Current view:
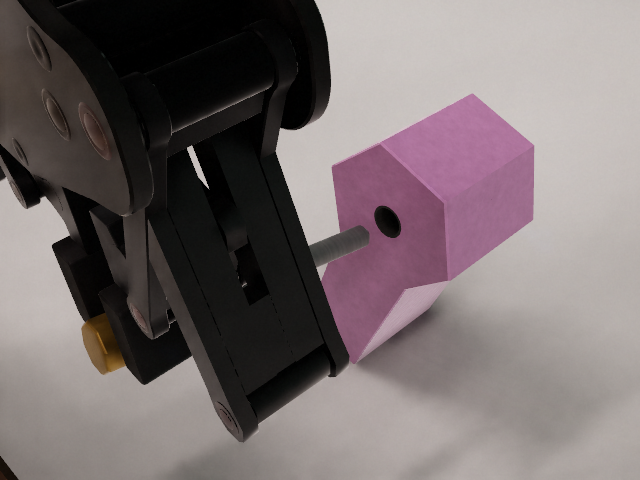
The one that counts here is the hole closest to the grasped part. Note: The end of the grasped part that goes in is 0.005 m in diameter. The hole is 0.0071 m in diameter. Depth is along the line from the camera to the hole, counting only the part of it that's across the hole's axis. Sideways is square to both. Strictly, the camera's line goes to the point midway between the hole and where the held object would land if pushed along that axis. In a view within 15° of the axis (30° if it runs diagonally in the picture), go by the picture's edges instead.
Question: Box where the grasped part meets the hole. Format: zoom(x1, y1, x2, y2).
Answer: zoom(270, 170, 410, 310)
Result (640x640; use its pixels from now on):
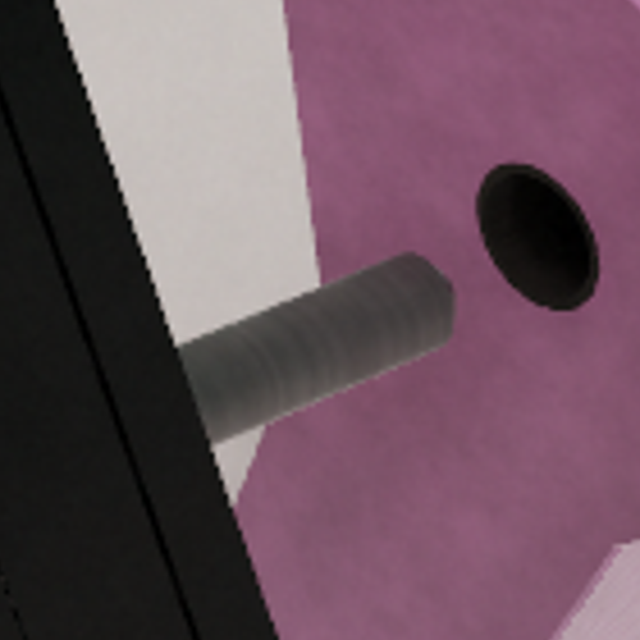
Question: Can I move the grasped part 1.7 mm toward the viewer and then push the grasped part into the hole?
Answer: Not yet. That move goes the wrong way. Tilt the grasped part's rear end 7° toward the bottom of the picture, pivoting on its leading end. Move the grasped part 1.7 mm away from the viewer. Then slide it straight in.
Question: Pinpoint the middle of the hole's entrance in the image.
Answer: (537, 237)
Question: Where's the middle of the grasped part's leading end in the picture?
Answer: (440, 292)
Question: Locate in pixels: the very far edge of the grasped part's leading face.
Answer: (414, 308)
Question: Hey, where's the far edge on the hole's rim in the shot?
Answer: (500, 260)
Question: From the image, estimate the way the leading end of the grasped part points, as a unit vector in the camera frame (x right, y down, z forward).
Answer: [0.77, -0.32, 0.55]
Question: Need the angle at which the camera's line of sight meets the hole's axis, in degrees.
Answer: 51°
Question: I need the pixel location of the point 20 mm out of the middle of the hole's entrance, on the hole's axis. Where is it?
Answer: (255, 412)
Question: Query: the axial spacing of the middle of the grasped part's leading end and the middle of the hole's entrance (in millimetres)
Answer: 8.3 mm
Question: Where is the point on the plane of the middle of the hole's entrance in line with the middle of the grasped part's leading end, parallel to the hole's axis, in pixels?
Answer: (553, 222)
